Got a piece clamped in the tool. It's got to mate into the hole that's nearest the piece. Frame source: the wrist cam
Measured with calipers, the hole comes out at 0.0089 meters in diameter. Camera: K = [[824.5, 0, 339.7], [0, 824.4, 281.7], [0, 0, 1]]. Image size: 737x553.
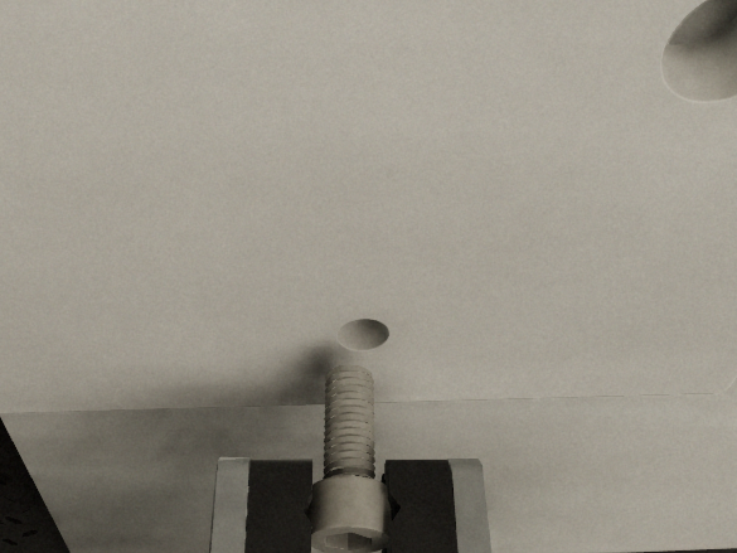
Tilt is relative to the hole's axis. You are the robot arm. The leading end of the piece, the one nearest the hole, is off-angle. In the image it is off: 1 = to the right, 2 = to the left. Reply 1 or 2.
1

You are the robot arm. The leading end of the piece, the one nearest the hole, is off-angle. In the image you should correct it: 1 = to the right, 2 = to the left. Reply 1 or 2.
2

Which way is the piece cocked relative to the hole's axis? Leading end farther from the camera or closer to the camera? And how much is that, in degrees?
5° closer

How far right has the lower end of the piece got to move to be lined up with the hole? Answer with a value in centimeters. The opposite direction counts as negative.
0.3

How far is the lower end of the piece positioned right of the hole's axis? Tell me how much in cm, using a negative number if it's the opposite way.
-0.3

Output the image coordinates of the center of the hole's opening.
[363, 335]

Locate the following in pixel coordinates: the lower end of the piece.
[349, 376]

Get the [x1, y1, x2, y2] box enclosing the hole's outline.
[337, 320, 388, 350]

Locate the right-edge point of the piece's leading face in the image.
[373, 376]

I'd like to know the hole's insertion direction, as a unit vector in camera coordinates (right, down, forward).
[-0.05, -0.75, 0.65]

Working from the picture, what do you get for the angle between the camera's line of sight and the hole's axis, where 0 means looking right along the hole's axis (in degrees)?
53

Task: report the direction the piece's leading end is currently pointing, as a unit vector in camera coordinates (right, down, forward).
[0.01, -0.81, 0.59]

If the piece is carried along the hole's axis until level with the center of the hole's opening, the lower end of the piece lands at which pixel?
[346, 337]
